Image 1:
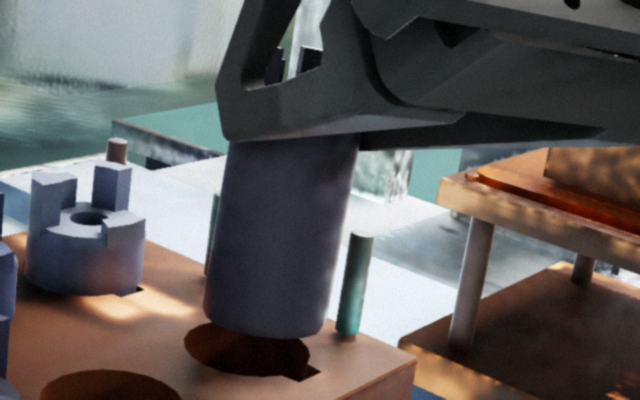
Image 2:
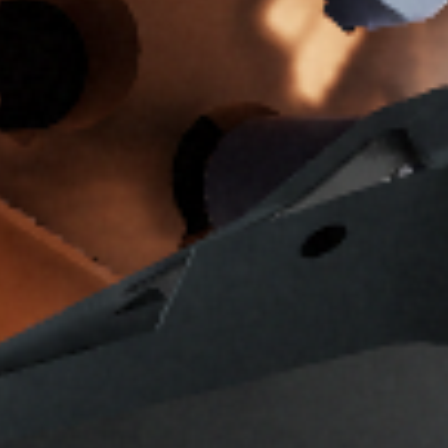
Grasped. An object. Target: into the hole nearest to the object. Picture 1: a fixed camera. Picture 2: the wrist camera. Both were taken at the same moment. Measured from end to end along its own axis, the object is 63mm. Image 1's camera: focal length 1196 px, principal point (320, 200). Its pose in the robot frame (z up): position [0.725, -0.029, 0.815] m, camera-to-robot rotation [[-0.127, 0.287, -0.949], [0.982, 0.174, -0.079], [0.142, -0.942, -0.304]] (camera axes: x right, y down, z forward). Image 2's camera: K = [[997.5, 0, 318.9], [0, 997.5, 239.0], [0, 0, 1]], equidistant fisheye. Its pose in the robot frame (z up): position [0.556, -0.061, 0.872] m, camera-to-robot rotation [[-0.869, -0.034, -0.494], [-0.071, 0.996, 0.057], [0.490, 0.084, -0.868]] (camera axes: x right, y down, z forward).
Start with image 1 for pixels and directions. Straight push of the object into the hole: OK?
Not yet. Swing the object's back end 2° left and 7° toward the camera, pivoting on its leading end. Shift the object 3 mm toward the camera. Then guide it straight in.
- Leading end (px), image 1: (261, 319)
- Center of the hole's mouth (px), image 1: (255, 350)
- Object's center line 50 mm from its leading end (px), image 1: (299, 106)
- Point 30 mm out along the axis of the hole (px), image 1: (271, 228)
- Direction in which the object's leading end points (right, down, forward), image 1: [-0.18, 0.97, 0.18]
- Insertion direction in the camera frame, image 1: [-0.14, 0.94, 0.30]
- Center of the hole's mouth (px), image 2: (238, 187)
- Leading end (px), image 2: (266, 190)
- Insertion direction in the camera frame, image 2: [-0.49, -0.08, 0.87]
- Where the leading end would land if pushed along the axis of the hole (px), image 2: (251, 189)
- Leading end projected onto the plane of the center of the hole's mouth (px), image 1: (257, 345)
